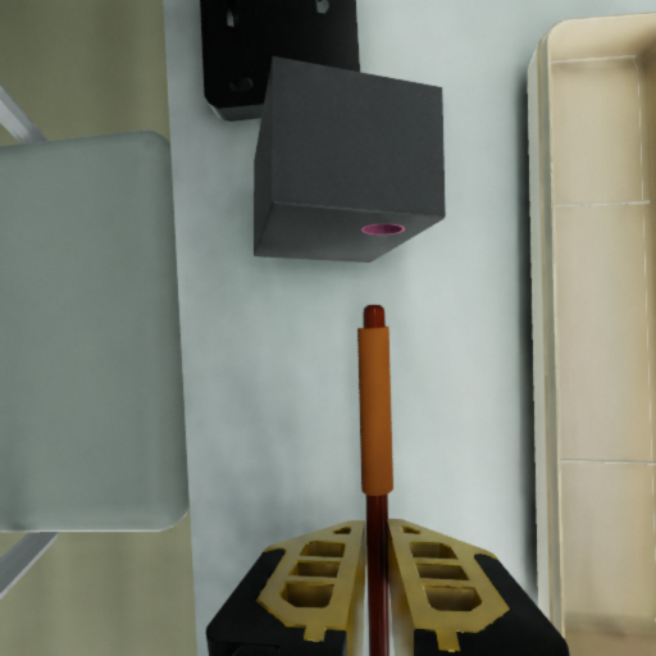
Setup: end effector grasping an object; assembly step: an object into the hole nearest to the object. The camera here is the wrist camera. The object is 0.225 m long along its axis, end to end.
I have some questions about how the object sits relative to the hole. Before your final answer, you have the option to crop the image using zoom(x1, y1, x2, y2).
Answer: zoom(250, 160, 500, 410)
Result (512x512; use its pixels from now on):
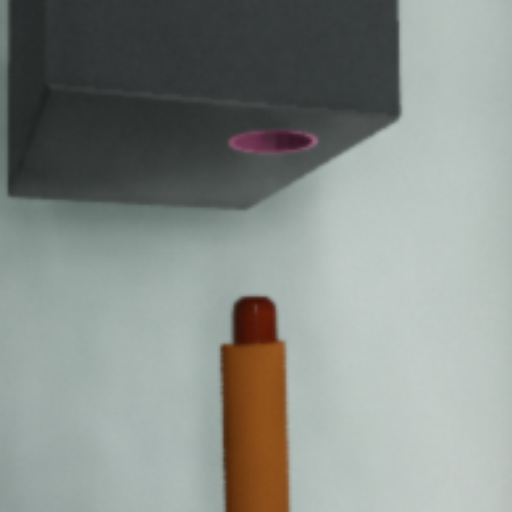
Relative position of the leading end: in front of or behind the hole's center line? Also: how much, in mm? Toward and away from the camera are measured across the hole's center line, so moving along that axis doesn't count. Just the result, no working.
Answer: 3.6 mm behind
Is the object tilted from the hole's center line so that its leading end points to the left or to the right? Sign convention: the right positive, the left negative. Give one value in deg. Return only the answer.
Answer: 0
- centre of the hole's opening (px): x=272, y=142
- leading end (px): x=253, y=296
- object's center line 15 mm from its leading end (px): x=255, y=391
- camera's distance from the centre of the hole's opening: 13.2 cm
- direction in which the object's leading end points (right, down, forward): [-0.02, -1.00, 0.00]
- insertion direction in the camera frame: [-0.01, -1.00, 0.06]
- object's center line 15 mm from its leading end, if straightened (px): x=255, y=391
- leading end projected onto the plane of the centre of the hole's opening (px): x=251, y=149
